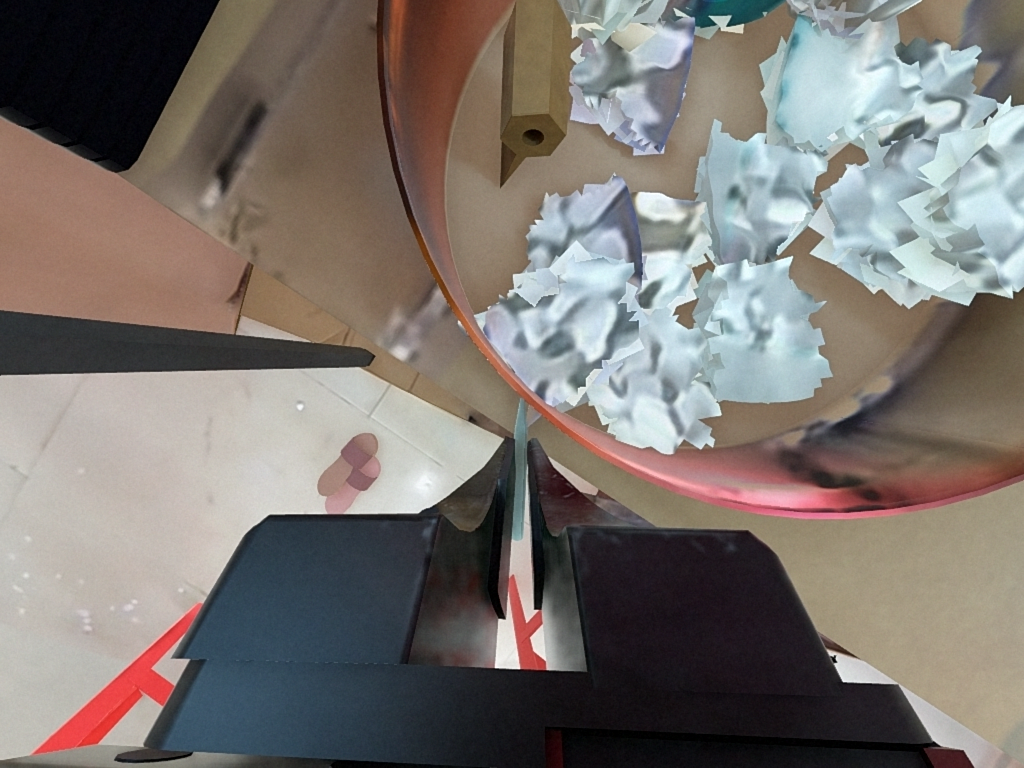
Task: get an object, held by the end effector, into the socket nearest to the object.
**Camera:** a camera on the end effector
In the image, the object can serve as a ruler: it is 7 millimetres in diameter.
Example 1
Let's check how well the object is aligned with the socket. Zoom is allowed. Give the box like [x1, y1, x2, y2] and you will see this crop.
[200, 30, 740, 570]
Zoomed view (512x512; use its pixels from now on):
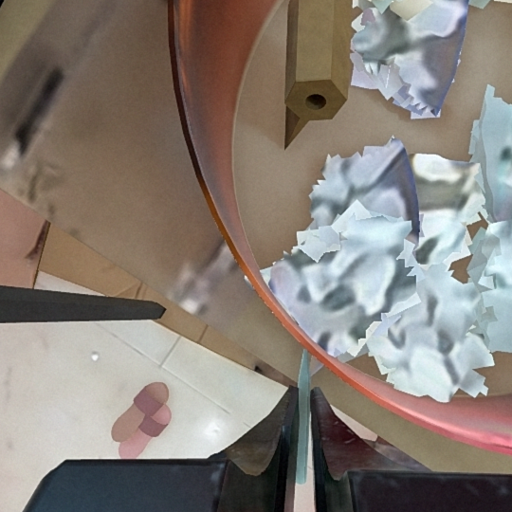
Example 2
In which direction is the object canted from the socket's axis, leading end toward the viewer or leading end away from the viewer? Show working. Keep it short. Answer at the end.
If it were straight, the object would be seen about 96° from end-on
It's seen about 111° from end-on
Its back end leans 111 - 96 = 15° away from the viewer, so its leading end points toward the viewer
Answer: toward
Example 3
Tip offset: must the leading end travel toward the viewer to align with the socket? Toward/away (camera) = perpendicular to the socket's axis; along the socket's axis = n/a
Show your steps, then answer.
Leading end at (305, 348), socket at (315, 102)
Gap along the axis ≈ 109.1 mm
Pushed straight in, it lands at (316, 106)
Its miss has a component of 4.3 px away from the viewer
Scale that way ≈ 1.64 px/mm
Offset = 4.3 / 1.64 = 2.6 mm
Answer: yes
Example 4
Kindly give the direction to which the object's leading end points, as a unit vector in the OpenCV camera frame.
[0.03, -0.95, -0.32]
